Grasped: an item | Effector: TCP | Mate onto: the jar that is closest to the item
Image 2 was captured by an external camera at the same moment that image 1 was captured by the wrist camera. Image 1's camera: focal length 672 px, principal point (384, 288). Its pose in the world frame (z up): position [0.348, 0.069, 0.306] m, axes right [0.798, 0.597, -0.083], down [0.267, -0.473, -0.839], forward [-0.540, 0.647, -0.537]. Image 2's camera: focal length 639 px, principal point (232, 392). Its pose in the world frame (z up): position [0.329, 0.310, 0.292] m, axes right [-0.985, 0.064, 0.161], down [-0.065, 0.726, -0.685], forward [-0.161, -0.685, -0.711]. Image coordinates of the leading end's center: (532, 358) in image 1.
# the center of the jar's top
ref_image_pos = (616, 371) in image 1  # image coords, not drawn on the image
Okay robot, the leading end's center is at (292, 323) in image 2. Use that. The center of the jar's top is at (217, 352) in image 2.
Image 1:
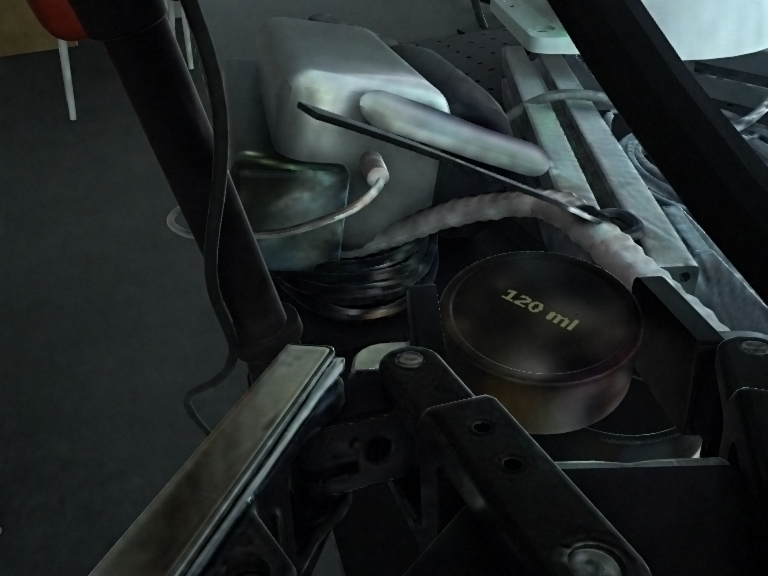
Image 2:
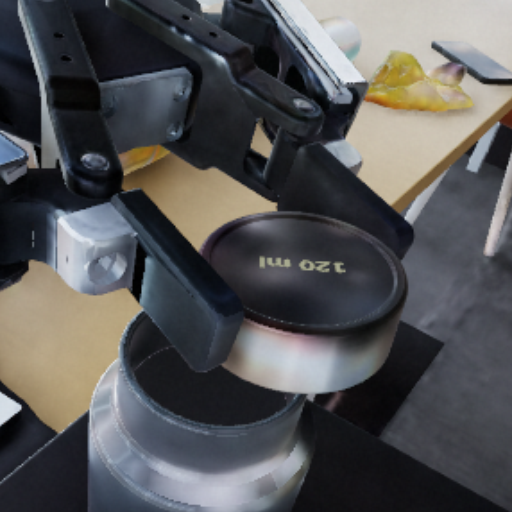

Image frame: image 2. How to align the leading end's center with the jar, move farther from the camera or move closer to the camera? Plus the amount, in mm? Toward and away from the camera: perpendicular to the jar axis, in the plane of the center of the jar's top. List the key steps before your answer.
Image 2: leading end at (292, 323), jar at (217, 352)
Image 1: leading end at (532, 358), jar at (616, 371)
Let g be the gap along the axis, d the offset away from image 2's camera, and s the offset to the right in image 2
s ≈ 15.4 mm
In image 2 it looks 10.4 mm out along the axis: 0.74 g + 0.67 d - 0.05 s = 10.4
In image 1 it looks -0.1 mm out along the axis: 0.78 g - 0.54 d + 0.32 s = -0.1
Solving: g = 2.9 mm, d = 13.5 mm
So: closer, 13.5 mm
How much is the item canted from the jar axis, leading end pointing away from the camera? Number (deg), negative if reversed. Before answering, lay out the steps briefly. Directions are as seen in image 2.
Leading end at (292, 323)
10 mm back along its center line: (298, 288)
If it were straight, that would be at (302, 290)
The difference has a component of 0.5 px farther from the camera
At about 2.54 px/mm, that's 0.5 / 2.54 = 0.2 mm
Its tail end leans asin(0.2 / 10) = 1° that way, so its leading end points closer to the camera
So: -1
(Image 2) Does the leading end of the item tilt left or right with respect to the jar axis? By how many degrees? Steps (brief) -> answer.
Leading end at (292, 323)
10 mm back along its center line: (298, 288)
If it were straight, that would be at (302, 290)
The difference has a component of 4.4 px left
At about 4.34 px/mm, that's 4.4 / 4.34 = 1.0 mm
Its tail end leans asin(1.0 / 10) = 6° that way, so its leading end points right
So: right, 6°
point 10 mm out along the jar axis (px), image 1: (620, 339)
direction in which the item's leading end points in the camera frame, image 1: [0.03, 0.79, 0.61]
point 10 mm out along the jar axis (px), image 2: (224, 319)
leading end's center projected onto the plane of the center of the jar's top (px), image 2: (289, 332)
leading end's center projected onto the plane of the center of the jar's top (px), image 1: (532, 367)
